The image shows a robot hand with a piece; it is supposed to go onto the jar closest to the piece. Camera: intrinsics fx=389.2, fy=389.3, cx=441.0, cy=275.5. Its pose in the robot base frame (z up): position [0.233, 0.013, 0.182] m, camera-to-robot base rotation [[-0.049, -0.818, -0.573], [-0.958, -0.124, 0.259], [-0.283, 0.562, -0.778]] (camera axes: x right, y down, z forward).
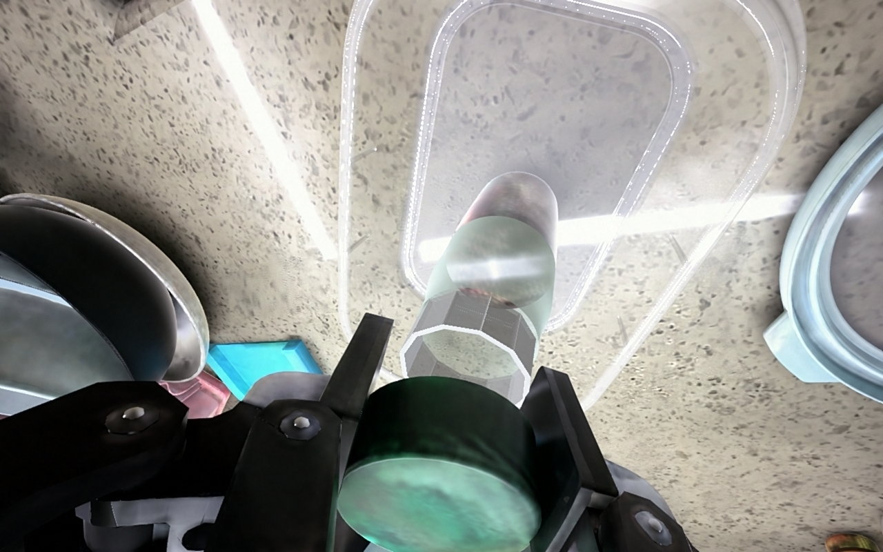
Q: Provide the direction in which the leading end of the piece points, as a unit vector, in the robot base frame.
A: [-0.05, 0.17, -0.98]
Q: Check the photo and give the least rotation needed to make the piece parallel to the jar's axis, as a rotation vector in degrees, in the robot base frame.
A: [-10, -3, 0]
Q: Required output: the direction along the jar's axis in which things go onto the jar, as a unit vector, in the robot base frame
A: [0.00, 0.00, -1.00]
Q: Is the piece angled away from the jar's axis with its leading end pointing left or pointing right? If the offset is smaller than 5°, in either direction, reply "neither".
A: Left
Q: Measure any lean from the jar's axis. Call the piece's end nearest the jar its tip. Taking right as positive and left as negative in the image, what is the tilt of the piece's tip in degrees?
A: -9°
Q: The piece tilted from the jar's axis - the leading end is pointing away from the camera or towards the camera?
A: Away
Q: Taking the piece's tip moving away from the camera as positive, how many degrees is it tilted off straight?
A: 5°
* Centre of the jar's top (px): (462, 376)
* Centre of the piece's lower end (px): (443, 438)
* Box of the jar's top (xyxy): [399, 325, 530, 419]
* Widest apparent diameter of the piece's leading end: 181 px
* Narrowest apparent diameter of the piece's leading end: 113 px
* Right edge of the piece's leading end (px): (533, 459)
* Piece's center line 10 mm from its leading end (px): (438, 481)
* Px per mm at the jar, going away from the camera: 2.4
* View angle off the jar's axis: 51°
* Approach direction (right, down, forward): [0.28, -0.56, 0.78]
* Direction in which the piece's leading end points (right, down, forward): [0.12, -0.53, 0.84]
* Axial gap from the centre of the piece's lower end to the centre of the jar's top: 18.8 mm
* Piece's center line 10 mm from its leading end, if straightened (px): (430, 481)
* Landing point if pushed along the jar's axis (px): (463, 376)
